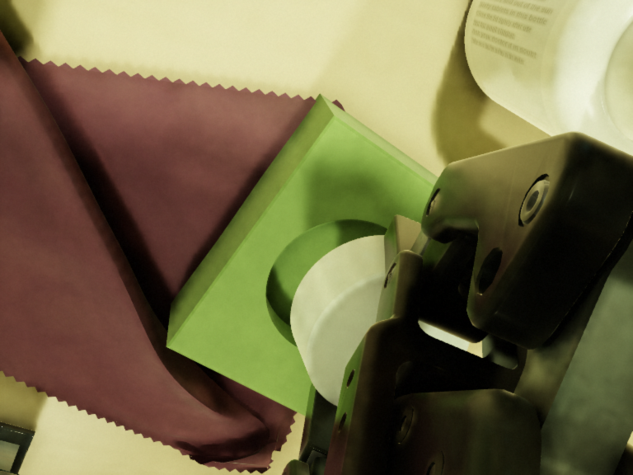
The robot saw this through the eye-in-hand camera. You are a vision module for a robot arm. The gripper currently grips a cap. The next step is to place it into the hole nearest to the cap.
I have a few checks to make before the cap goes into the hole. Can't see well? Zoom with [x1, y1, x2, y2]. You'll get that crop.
[160, 80, 550, 470]
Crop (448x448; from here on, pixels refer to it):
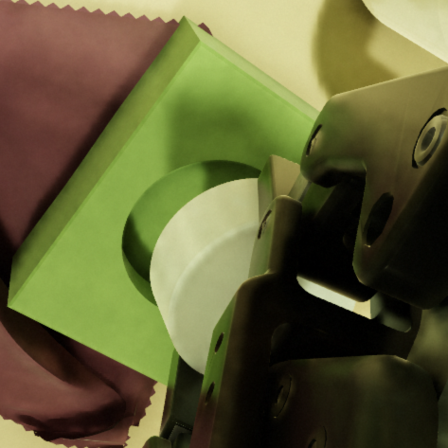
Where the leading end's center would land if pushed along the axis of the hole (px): [222, 216]
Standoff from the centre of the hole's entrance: 23 mm
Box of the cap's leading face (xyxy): [149, 177, 326, 336]
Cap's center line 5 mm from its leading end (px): [247, 272]
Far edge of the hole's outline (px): [238, 311]
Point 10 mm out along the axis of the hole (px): [218, 261]
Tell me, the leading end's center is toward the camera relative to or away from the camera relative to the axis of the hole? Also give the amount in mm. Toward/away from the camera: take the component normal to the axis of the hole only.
6 mm toward
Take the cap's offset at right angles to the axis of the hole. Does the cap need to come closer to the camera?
No.
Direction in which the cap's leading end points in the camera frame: [-0.25, -0.44, 0.86]
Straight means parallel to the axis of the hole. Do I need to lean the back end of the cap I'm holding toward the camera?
Yes.
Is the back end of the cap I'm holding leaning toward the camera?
No.
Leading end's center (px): [240, 261]
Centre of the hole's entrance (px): [211, 242]
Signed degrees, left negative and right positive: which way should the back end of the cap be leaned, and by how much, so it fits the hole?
-5°
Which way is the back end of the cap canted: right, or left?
It's canted right.
